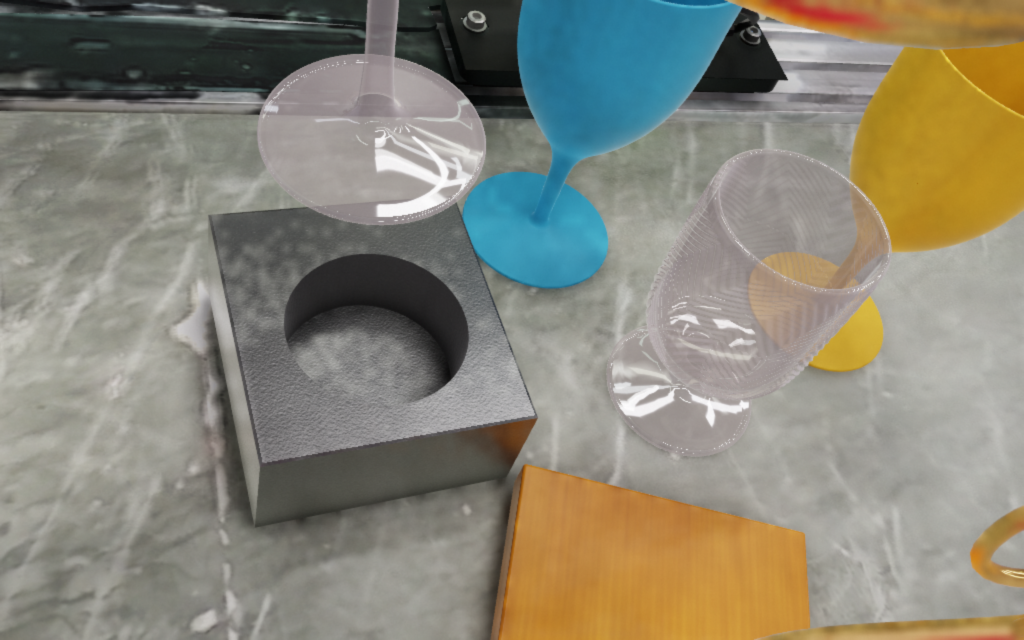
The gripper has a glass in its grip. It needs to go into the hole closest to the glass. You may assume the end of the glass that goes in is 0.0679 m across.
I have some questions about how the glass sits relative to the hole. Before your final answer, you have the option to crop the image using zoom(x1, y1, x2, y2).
zoom(70, 0, 690, 620)
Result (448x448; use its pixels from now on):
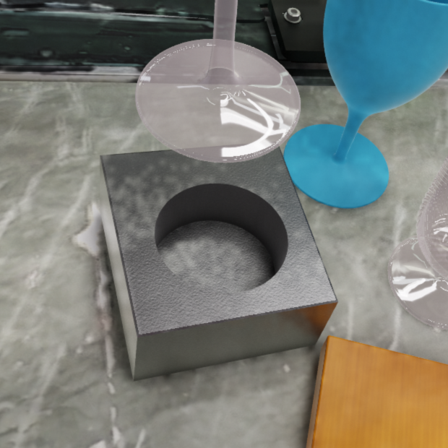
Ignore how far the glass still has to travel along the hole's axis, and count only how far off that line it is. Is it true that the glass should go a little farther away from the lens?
No
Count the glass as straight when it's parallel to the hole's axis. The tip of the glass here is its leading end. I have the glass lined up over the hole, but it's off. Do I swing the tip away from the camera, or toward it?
Toward the camera.
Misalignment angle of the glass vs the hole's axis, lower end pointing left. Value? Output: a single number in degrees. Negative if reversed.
-4
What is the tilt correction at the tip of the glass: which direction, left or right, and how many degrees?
Left, 4°
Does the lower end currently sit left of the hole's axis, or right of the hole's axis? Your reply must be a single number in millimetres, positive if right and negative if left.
-14.2
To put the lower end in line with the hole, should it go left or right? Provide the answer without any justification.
Right
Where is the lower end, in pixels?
(219, 100)
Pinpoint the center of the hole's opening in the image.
(222, 235)
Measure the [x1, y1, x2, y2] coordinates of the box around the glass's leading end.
[135, 43, 299, 164]
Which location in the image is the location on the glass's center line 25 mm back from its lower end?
(222, 55)
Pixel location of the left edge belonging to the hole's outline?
(156, 221)
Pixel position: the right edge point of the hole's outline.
(287, 248)
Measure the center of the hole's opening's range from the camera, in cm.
36.7 cm
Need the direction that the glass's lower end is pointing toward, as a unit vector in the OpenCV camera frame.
[-0.17, 0.54, 0.82]
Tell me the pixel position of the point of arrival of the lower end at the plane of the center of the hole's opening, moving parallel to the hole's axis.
(196, 227)
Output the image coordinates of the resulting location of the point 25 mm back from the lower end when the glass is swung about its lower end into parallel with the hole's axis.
(227, 53)
